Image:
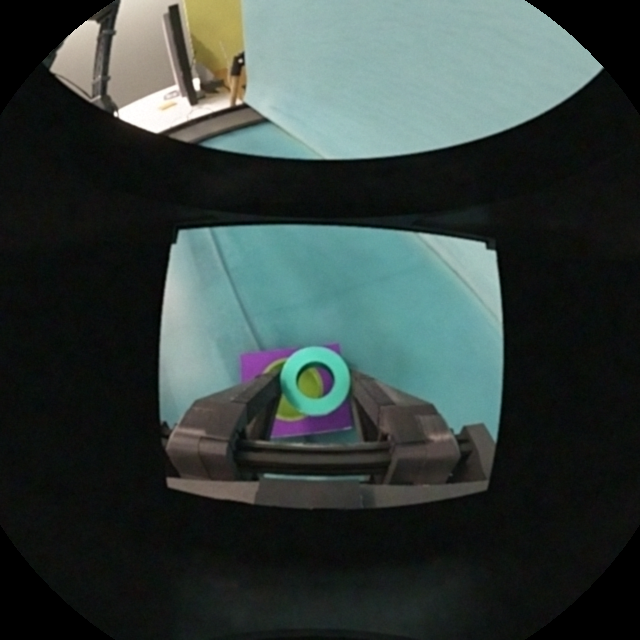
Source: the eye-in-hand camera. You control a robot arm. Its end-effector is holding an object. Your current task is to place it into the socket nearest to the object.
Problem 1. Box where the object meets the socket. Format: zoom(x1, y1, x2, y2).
zoom(240, 310, 410, 480)
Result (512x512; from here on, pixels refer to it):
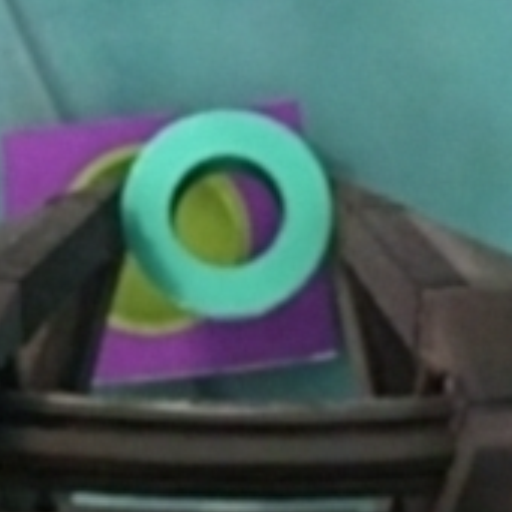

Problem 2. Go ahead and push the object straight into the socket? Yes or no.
No. Swing the object's rear end 4 degrees toward the top of the picture, pivoting on its leading end. Move the object 19.6 mm to the left and 1.4 mm toward the top of the picture. Then push it straight in.

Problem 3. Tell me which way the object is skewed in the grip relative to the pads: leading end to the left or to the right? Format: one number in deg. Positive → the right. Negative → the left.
0
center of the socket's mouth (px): (151, 236)
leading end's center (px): (227, 224)
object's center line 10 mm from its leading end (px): (227, 217)
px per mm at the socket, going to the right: 3.9
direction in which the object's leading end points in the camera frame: [-0.01, 0.39, 0.92]

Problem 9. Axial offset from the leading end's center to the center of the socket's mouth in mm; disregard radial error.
Unclear when looking along the axis: probably 17 to 39 mm. A look from the side would settle it.
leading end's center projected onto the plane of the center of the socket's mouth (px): (228, 242)
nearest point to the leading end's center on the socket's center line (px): (142, 217)
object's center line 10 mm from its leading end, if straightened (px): (227, 214)
